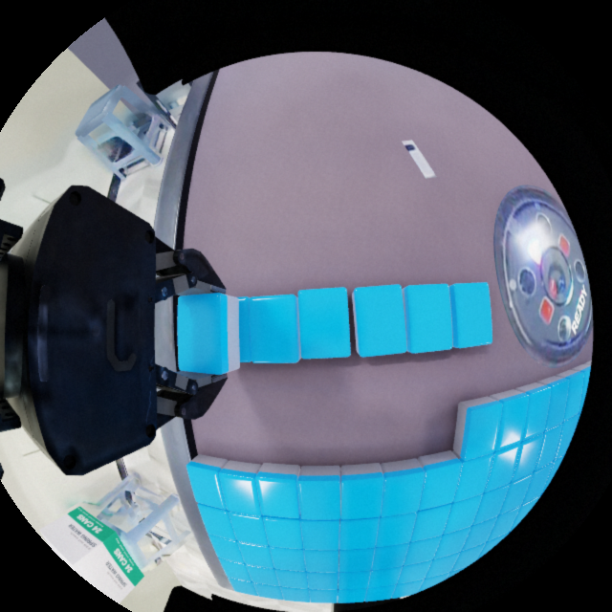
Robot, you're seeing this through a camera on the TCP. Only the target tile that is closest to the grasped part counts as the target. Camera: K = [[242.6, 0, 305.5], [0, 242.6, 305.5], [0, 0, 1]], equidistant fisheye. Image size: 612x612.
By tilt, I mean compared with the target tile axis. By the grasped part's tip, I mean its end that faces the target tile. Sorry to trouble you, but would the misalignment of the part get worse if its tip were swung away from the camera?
No
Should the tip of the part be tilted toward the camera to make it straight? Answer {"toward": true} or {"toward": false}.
{"toward": false}
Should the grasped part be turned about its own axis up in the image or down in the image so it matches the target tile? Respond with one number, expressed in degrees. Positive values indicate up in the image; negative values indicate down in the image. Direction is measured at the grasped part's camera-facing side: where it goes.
0.5
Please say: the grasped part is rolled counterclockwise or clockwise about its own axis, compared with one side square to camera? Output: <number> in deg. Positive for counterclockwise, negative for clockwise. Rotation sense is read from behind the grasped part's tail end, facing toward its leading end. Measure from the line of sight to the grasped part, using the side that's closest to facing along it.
-1.3
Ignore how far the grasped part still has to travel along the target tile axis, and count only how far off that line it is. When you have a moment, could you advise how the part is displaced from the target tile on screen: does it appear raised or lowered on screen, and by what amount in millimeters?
Lowered, 2.0 mm
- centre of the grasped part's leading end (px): [218, 333]
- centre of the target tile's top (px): [227, 330]
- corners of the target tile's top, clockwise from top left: [207, 298], [248, 296], [250, 362], [209, 361]
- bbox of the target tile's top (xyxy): [207, 296, 250, 362]
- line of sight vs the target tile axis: 25.2 degrees
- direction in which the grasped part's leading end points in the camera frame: [0.19, 0.09, 0.98]
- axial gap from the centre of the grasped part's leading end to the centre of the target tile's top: 12.7 mm
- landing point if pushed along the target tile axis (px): [225, 332]
